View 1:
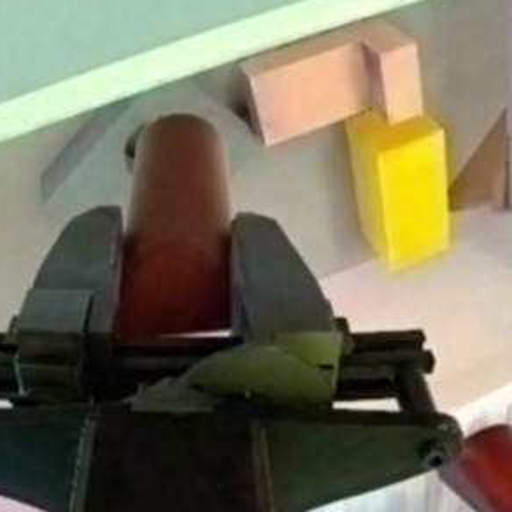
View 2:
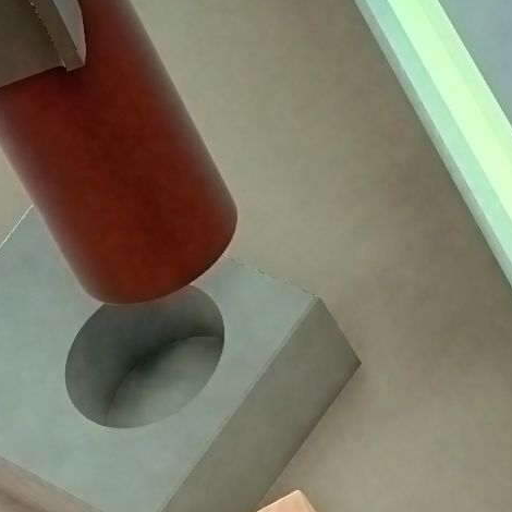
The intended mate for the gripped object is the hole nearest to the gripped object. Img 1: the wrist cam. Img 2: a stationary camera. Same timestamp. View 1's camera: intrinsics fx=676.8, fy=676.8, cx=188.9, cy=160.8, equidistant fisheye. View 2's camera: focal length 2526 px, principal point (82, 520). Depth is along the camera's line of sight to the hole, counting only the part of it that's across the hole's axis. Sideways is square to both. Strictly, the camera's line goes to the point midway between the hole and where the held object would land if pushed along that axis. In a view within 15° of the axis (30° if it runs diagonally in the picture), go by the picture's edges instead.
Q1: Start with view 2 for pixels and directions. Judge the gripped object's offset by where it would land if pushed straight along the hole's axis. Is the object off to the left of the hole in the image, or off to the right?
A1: It's off to the right.
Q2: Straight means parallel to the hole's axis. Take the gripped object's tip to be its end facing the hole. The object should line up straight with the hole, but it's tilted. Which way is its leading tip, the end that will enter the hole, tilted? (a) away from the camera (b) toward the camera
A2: b
